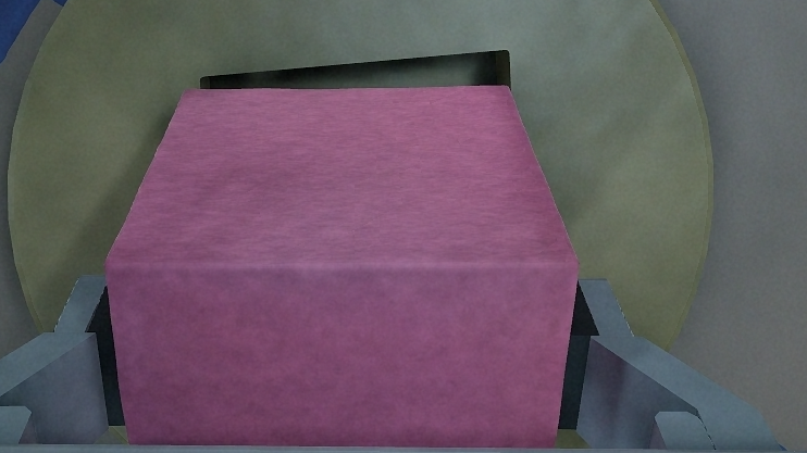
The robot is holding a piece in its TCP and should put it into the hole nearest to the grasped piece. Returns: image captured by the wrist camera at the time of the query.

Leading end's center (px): (343, 227)
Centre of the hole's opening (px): (363, 214)
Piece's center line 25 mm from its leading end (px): (343, 304)
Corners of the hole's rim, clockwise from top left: (194, 74), (509, 49), (521, 345), (226, 369)
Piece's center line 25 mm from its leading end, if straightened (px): (347, 269)
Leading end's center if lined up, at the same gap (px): (365, 228)
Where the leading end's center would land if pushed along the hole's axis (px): (342, 213)

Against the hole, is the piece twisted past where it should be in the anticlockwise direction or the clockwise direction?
clockwise

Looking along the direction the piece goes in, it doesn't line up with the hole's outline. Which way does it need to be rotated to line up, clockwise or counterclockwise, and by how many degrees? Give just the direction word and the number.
counterclockwise 4.0

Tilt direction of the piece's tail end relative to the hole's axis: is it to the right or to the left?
Left

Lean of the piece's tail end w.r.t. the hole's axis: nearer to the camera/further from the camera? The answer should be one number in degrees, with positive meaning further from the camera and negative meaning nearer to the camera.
14.4

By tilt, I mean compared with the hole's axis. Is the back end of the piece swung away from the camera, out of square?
Yes
